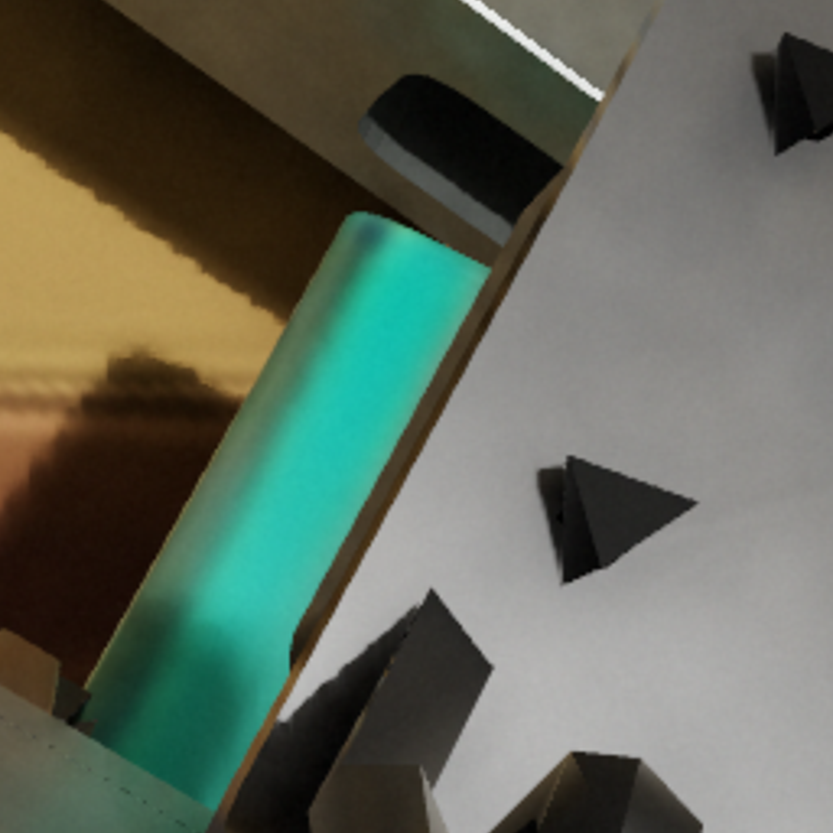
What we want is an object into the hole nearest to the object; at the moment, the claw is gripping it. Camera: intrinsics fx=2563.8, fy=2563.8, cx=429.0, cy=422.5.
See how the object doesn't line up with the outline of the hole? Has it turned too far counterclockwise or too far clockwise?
counterclockwise
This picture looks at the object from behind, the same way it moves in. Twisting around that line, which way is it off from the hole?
Counterclockwise.
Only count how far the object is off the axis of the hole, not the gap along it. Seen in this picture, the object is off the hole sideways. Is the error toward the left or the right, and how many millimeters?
Toward the right, 2 mm
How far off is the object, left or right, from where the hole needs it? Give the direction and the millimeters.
2 mm right
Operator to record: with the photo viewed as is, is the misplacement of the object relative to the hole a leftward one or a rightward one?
Rightward
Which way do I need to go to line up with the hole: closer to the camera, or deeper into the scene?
Closer to the camera.
